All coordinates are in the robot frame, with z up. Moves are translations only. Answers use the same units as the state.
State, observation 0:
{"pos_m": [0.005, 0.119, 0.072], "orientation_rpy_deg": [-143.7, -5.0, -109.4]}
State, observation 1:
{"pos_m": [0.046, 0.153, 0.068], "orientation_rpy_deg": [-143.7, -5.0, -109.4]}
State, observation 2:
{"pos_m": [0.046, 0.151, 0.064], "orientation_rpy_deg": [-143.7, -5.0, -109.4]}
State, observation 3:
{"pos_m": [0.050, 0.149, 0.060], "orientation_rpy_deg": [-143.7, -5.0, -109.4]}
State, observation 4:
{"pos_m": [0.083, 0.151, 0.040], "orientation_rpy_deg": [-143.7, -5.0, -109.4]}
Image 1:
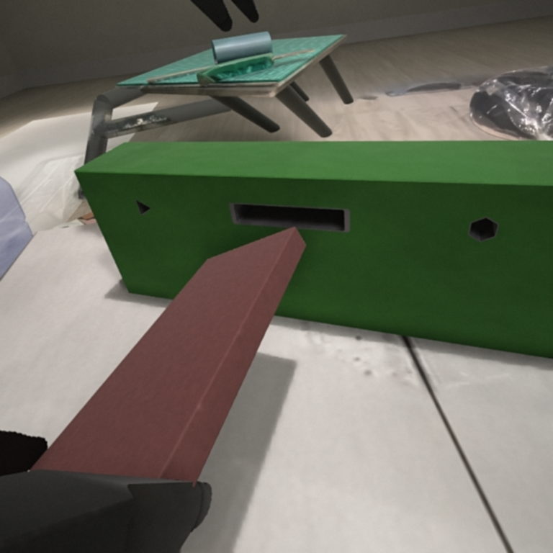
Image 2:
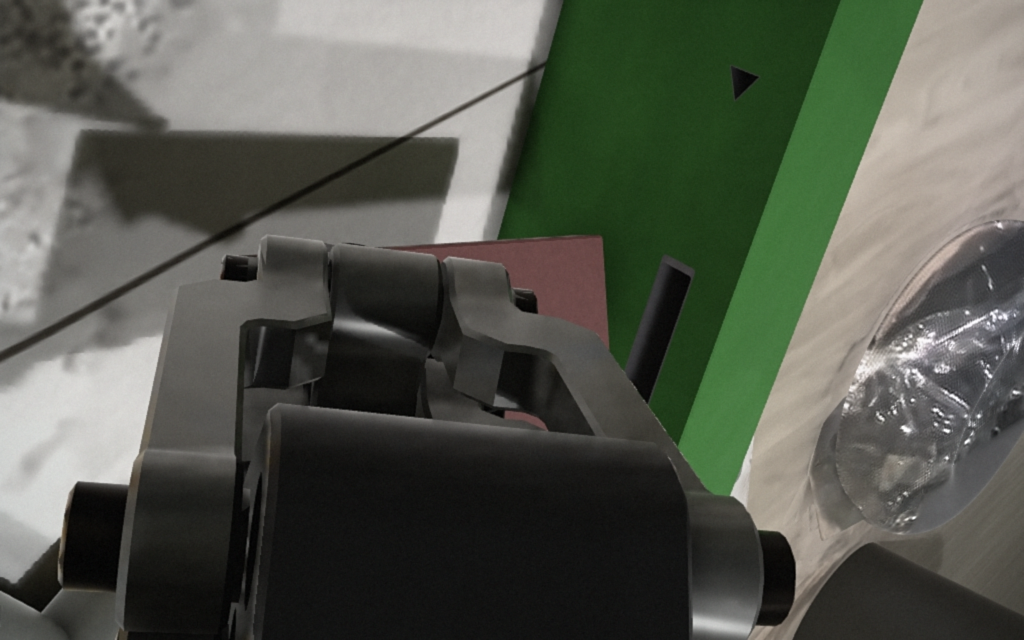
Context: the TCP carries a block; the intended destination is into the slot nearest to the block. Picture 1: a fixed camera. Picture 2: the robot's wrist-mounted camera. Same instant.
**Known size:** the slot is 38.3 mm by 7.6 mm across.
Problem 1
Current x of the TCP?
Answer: 0.083
